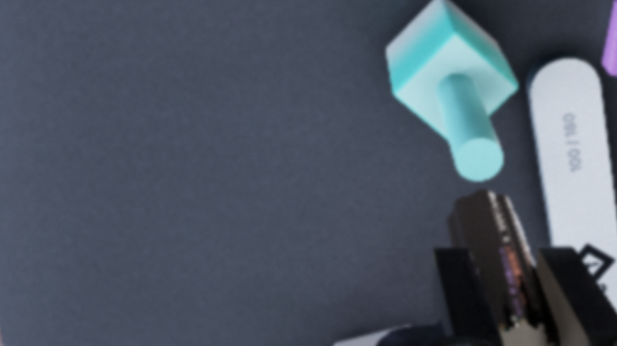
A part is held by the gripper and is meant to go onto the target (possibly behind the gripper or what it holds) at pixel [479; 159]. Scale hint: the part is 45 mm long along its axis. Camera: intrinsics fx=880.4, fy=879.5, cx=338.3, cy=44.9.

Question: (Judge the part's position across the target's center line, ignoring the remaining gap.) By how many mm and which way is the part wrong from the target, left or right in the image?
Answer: 4 mm left

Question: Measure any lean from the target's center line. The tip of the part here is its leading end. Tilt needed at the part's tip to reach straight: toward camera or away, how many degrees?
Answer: Toward, 2°

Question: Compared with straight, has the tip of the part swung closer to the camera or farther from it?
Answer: farther
